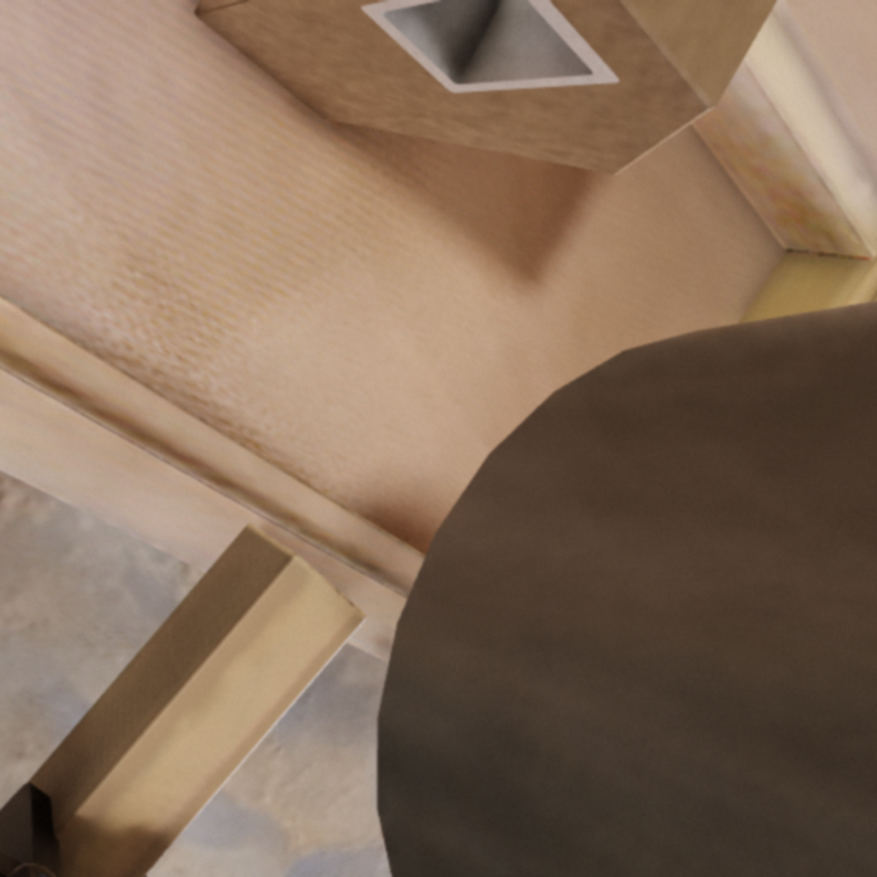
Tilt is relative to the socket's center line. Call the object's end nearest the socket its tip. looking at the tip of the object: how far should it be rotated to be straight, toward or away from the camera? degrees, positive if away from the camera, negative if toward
-9.2°
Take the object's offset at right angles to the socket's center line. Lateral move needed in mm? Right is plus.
-18 mm
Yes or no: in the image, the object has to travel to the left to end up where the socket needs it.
Yes
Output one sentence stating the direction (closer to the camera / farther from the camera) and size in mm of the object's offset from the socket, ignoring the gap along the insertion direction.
The object is 3 mm farther from the camera.
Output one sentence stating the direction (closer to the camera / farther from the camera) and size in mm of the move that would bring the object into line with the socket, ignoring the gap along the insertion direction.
Move it 3 mm closer to the camera.
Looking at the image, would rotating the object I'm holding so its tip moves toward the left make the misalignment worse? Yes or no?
No
